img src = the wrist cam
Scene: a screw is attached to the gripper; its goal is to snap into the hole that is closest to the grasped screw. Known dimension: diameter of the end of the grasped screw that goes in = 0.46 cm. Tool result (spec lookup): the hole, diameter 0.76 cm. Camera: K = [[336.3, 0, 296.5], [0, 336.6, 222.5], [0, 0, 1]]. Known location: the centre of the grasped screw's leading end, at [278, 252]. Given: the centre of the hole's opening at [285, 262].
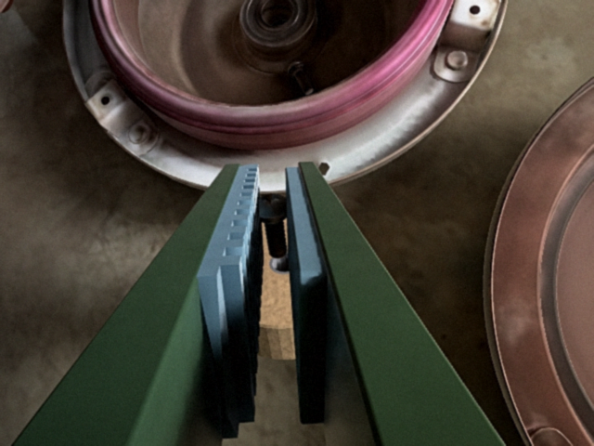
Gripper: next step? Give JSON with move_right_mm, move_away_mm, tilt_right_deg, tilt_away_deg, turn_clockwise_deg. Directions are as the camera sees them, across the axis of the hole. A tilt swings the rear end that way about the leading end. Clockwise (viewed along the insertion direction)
{"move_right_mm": 1.6, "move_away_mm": 8.1, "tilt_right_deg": 1, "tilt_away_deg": 0, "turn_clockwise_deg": 0}
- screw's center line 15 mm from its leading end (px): [270, 202]
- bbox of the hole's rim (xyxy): [272, 253, 298, 271]
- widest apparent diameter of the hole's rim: 27 px
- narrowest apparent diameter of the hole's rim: 18 px
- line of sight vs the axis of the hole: 47 degrees
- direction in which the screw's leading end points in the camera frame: [0.08, 0.80, 0.60]
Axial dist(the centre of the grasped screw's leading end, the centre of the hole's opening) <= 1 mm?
no
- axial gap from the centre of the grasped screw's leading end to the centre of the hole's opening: 11.0 mm
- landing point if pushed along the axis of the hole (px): [282, 283]
